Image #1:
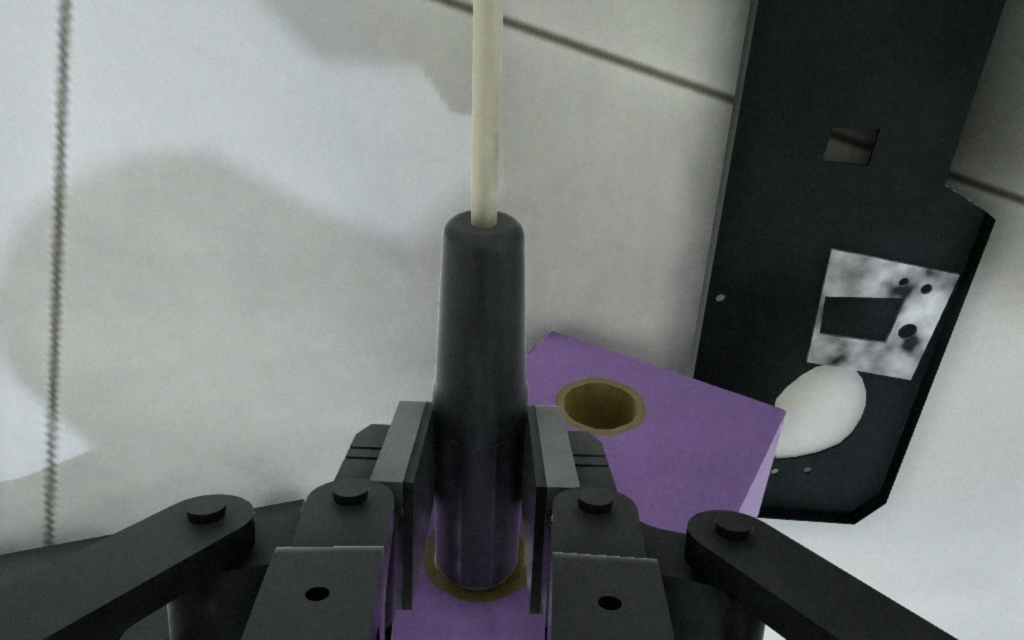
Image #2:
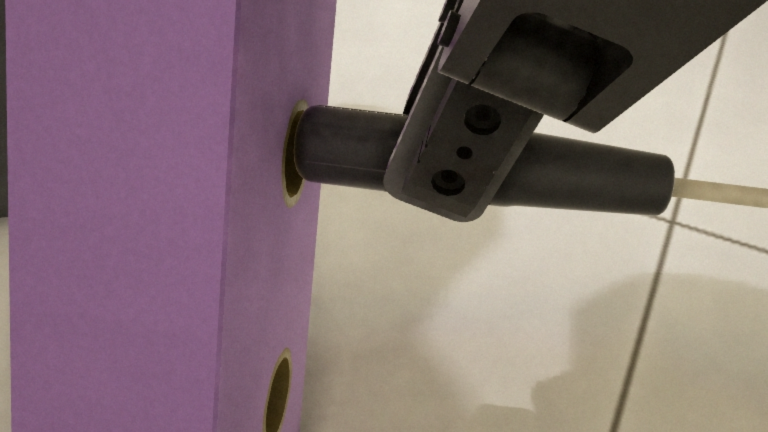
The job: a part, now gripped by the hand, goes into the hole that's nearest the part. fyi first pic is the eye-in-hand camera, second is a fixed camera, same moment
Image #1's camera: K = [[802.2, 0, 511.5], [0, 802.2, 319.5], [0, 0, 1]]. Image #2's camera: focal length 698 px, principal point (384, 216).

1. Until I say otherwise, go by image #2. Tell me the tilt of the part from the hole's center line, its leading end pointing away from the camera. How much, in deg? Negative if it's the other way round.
1
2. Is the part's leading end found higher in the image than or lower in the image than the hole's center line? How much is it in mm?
higher, 2.9 mm
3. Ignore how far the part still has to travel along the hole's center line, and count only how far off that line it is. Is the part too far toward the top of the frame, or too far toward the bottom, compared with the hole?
Too far toward the top
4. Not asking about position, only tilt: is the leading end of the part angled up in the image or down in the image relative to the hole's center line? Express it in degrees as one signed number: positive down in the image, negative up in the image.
0
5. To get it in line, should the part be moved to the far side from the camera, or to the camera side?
To the far side from the camera, 1.5 mm.
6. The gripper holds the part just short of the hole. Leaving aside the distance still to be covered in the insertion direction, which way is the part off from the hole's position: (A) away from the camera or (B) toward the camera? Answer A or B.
B
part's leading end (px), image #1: (476, 563)
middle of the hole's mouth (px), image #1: (480, 554)
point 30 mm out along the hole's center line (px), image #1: (481, 452)
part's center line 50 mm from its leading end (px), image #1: (480, 379)
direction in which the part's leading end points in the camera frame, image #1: [-0.04, 0.84, 0.54]
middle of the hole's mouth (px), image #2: (297, 153)
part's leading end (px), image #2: (300, 141)
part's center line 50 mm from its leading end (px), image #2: (518, 168)
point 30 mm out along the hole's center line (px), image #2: (424, 169)
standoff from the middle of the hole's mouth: 0.8 mm
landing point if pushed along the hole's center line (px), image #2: (297, 141)
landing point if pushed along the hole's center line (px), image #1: (476, 565)
